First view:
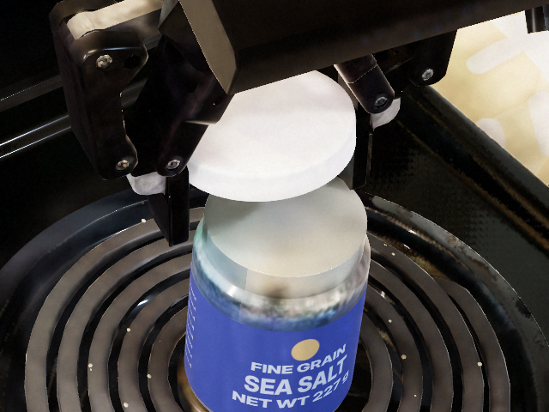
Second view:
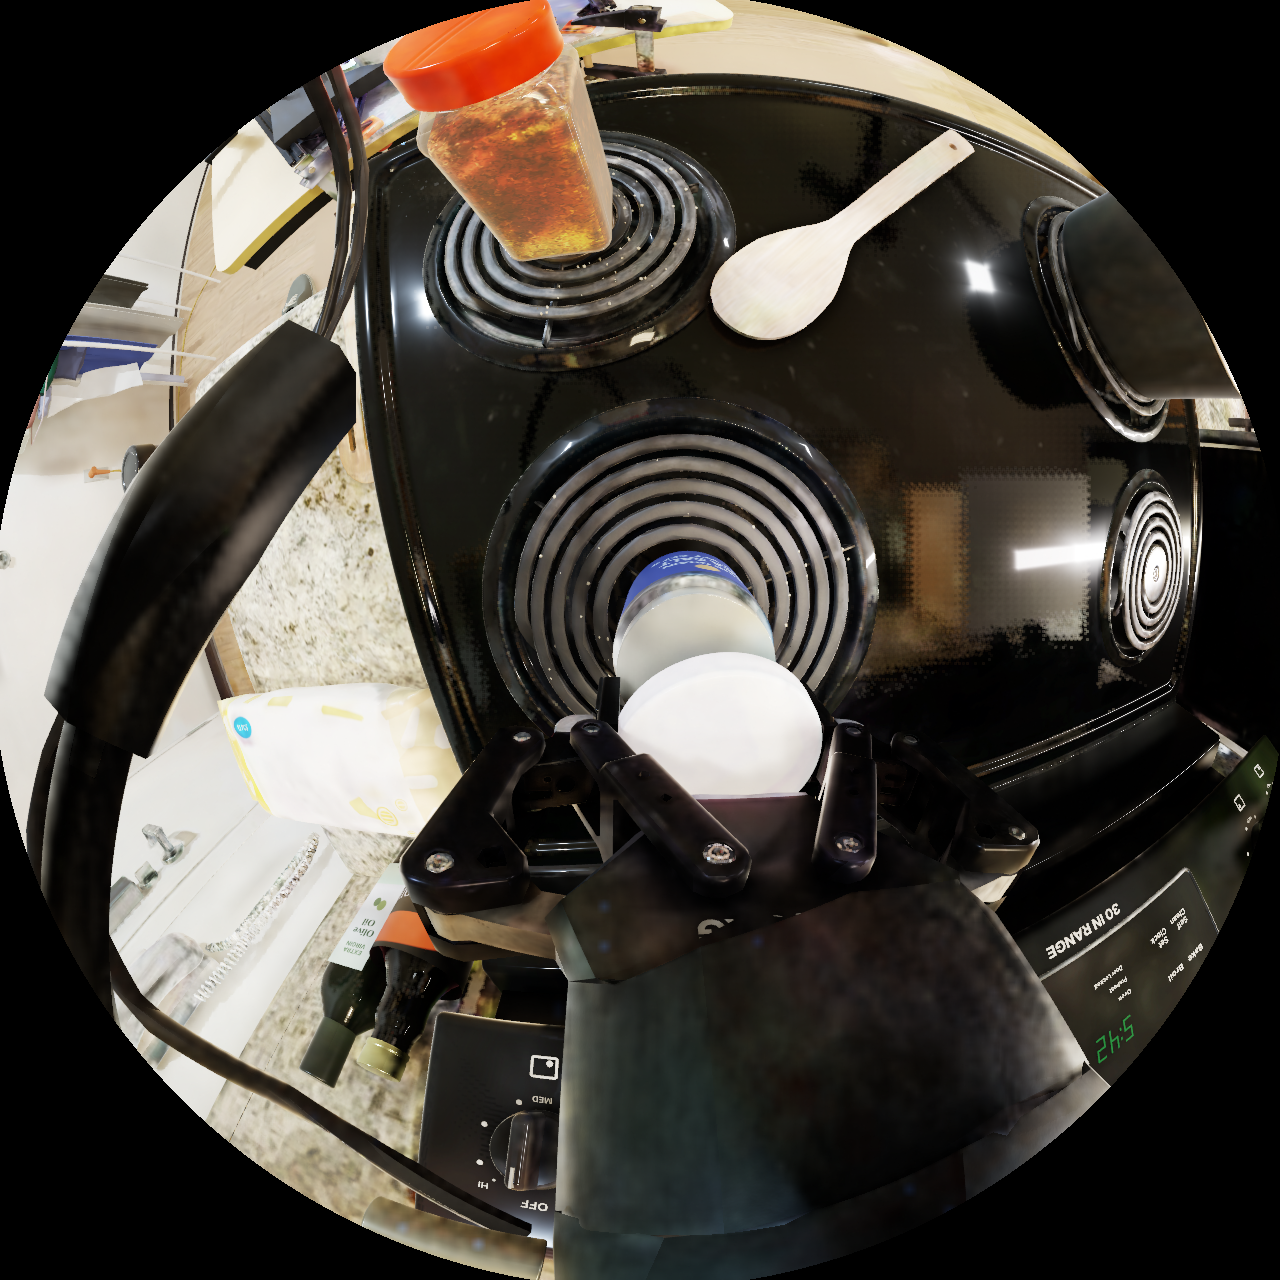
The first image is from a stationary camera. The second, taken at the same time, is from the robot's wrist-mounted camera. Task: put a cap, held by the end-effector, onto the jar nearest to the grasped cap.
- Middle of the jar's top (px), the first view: [285, 215]
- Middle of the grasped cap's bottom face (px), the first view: [261, 141]
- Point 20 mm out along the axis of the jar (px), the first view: [290, 175]
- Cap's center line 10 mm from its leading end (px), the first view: [260, 119]
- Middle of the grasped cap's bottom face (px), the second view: [715, 742]
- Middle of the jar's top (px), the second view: [697, 672]
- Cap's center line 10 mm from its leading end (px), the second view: [720, 762]
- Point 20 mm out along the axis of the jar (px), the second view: [701, 696]
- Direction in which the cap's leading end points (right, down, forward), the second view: [-0.02, -0.43, 0.90]
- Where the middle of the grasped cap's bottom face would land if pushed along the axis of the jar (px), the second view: [707, 706]
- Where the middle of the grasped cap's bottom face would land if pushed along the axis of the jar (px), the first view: [256, 195]
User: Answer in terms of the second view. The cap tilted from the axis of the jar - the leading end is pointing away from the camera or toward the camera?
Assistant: Toward
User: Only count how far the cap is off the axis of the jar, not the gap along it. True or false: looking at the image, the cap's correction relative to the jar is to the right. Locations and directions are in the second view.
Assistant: False
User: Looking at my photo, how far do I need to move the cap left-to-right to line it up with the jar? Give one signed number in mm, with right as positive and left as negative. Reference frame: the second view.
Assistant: -1 mm
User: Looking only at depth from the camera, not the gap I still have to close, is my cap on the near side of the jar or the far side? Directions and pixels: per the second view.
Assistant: It's on the far side.
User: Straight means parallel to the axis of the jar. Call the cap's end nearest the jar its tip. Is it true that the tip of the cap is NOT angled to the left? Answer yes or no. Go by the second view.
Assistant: no
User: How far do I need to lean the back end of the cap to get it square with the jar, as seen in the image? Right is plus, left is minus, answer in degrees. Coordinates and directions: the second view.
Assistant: -2°
